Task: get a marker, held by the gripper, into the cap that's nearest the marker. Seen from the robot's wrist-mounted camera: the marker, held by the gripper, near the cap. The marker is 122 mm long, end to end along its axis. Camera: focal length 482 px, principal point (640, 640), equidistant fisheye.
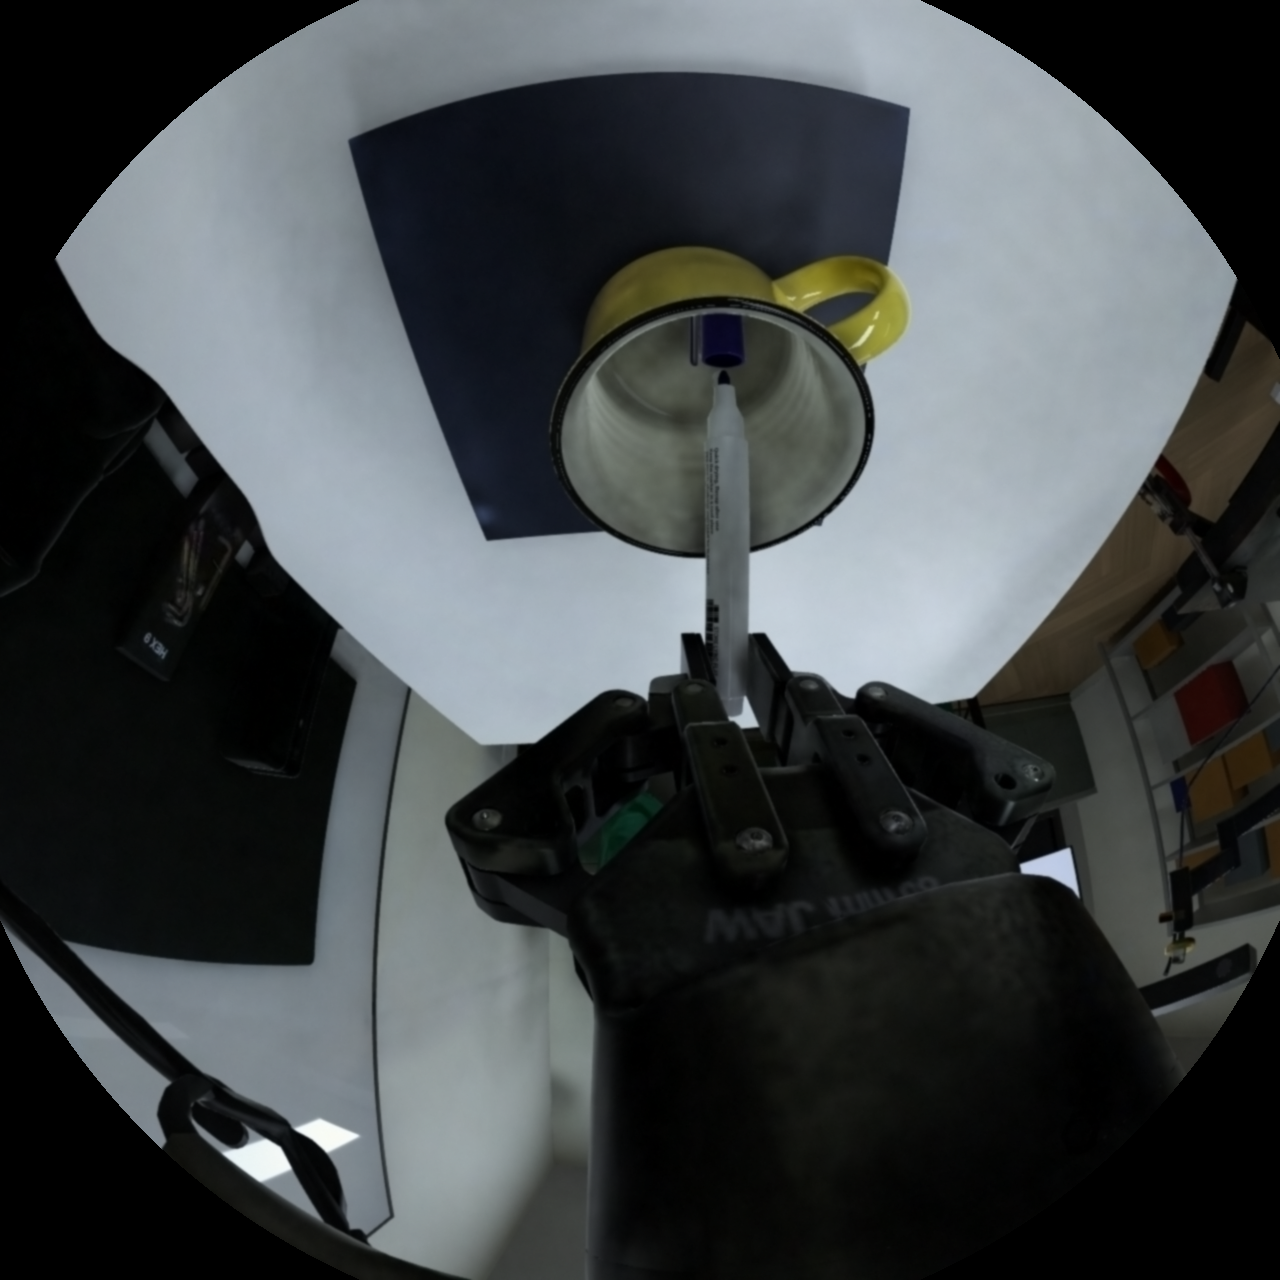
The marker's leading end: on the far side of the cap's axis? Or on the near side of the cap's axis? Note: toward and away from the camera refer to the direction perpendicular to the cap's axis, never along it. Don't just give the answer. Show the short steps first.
Leading end at (723, 370), cap at (723, 360)
Gap along the axis ≈ 3.0 mm
Pushed straight in, it lands at (723, 362)
Its miss has a component of 1.9 px to the far side
Scale that way ≈ 1.02 px/mm
Offset = 1.9 / 1.02 = 1.9 mm
Final answer: far side
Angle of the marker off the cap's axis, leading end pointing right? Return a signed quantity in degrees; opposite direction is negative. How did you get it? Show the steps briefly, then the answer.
Leading end at (723, 370)
50 mm back along its center line: (727, 502)
If it were straight, that would be at (725, 504)
The difference has a component of 1.6 px right
At about 2.91 px/mm, that's 1.6 / 2.91 = 0.5 mm
Its rear end leans asin(0.5 / 50) = 1° that way, so its leading end points left
Final answer: -1
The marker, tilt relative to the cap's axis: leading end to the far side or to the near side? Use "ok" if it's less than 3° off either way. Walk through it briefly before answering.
If it were straight, the marker would be seen about 69° from end-on
It's seen about 63° from end-on
Its rear end leans 69 - 63 = 6° to the near side, so its leading end points to the far side
Final answer: far side
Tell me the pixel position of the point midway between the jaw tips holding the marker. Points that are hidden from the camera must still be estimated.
(721, 659)
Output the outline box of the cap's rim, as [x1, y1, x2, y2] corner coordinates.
[704, 353, 742, 367]
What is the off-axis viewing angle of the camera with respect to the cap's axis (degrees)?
67°
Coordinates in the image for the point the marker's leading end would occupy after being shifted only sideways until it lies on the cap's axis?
(723, 368)
